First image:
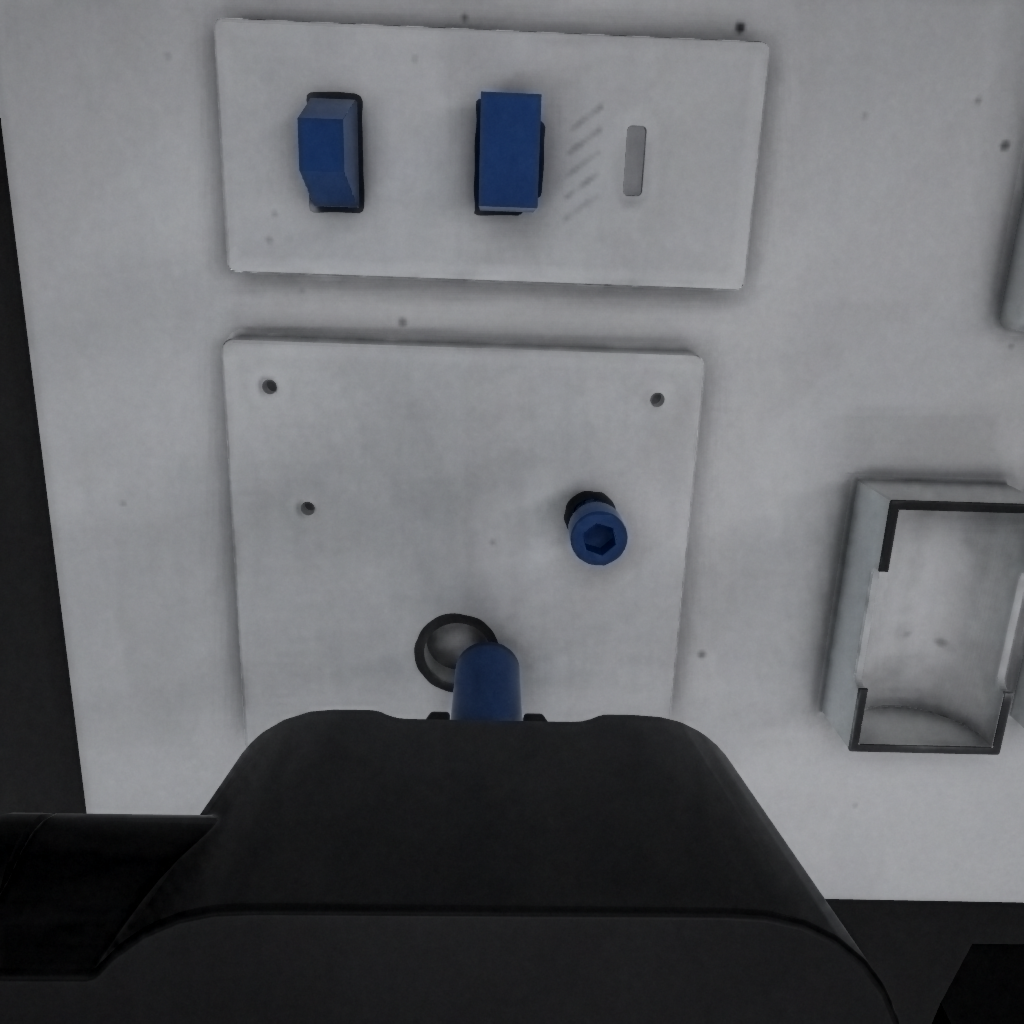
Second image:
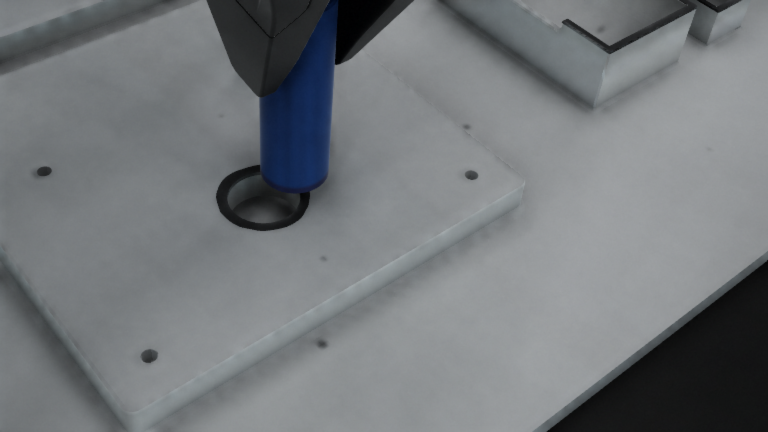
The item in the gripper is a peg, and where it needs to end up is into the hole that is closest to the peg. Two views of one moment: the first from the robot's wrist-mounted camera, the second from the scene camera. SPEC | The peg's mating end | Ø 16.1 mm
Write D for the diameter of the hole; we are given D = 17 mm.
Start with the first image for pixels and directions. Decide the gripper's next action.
Move the peg 7.8 mm to the left and 1.3 mm nearer to the camera. Then slide it straight in.
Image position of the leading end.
[487, 669]
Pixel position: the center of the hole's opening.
[457, 653]
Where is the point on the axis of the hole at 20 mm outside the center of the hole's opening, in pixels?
[453, 692]
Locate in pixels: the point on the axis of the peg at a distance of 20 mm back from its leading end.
[486, 711]
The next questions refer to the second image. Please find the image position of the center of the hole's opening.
[264, 196]
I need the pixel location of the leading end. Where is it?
[294, 170]
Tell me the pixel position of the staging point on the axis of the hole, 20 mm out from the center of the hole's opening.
[262, 133]
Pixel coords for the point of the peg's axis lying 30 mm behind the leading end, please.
[296, 69]
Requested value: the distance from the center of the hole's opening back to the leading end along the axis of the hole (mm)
5.3 mm
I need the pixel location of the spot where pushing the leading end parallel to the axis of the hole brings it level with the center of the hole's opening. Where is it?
[294, 187]
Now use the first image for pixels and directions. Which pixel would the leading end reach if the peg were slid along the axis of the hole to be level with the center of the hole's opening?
[487, 660]
